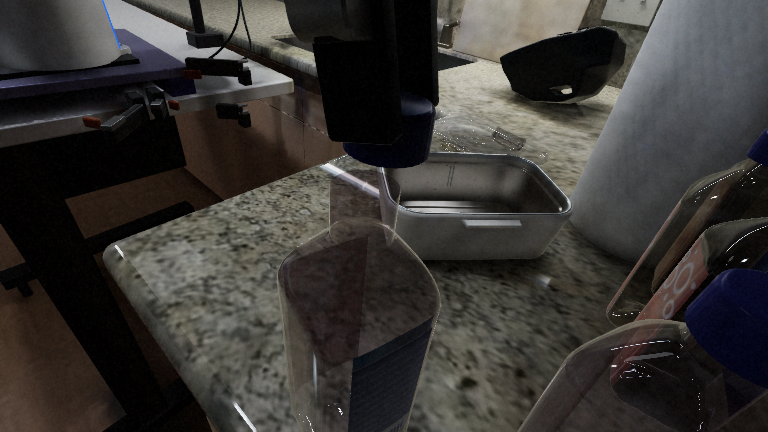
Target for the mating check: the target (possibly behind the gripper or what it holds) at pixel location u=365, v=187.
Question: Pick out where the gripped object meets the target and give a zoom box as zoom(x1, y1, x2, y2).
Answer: zoom(320, 110, 490, 280)
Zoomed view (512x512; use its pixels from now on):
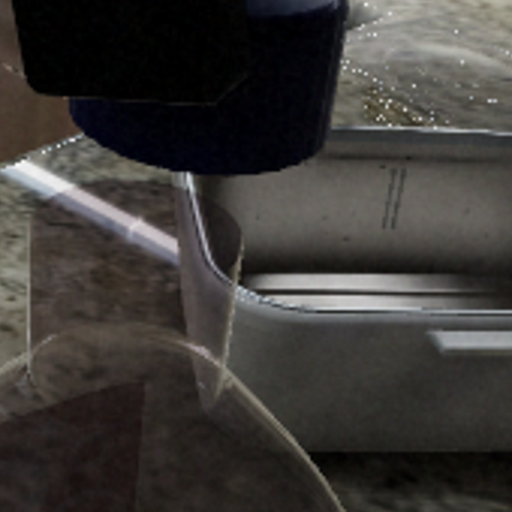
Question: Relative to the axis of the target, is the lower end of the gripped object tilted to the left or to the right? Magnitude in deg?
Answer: 1° left
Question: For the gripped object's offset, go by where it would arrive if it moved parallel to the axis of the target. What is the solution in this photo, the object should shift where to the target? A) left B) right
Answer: A
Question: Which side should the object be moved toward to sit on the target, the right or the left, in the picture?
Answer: left
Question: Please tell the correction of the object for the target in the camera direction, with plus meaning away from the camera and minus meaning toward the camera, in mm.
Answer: -8 mm
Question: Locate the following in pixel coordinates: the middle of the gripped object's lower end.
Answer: (199, 112)
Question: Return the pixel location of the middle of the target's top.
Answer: (137, 231)
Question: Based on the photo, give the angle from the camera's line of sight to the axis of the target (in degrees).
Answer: 58
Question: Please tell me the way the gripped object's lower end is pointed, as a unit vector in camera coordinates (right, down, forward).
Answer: [-0.11, 0.80, 0.58]
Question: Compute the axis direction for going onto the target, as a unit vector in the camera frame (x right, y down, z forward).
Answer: [-0.09, 0.81, 0.59]
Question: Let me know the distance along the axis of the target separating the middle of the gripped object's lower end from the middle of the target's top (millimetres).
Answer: 13
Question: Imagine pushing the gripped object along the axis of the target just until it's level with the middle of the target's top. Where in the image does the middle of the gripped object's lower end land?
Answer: (189, 205)
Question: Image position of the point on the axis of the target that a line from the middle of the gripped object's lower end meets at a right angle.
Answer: (144, 136)
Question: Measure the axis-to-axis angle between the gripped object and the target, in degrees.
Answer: 1
